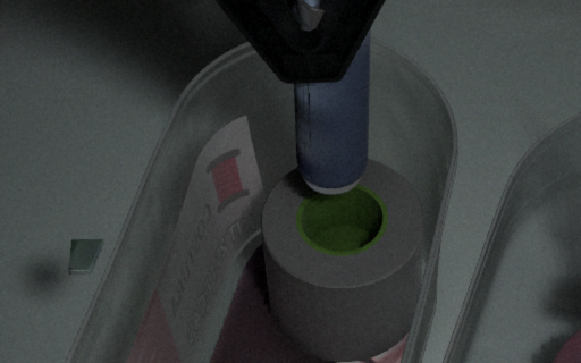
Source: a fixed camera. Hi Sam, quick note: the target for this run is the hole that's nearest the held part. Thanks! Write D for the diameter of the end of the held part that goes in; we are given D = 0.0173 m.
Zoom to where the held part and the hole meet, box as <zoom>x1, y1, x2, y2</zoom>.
<zoom>190, 30, 430, 270</zoom>
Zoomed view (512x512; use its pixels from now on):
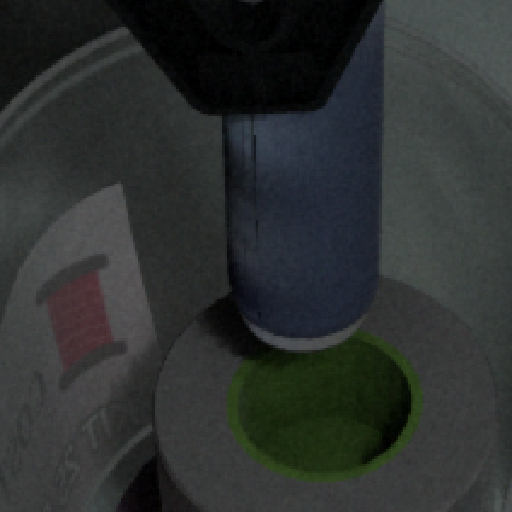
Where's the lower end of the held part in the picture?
(304, 305)
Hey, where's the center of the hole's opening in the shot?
(324, 402)
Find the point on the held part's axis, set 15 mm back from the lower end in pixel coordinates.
(307, 218)
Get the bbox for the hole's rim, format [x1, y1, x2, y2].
[238, 334, 411, 472]
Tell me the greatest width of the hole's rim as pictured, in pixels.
173
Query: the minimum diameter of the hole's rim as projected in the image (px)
138
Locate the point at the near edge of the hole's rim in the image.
(327, 474)
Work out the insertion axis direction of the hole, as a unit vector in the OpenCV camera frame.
[0.05, 0.60, 0.80]
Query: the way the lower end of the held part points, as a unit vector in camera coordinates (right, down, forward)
[0.00, 0.63, 0.78]
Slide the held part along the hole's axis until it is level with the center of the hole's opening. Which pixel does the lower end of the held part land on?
(307, 382)
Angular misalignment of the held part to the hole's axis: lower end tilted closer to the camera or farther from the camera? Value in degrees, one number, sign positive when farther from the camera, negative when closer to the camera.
-2
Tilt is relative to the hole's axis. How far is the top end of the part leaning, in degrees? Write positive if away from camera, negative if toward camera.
+2°
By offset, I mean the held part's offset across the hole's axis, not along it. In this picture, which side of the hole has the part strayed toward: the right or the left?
It has strayed toward the left.
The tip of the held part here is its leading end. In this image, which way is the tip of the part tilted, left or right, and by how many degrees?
Left, 3 degrees
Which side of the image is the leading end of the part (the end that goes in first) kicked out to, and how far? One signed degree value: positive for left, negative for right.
3°
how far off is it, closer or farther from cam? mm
farther, 3 mm
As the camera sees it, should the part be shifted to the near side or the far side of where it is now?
the near side
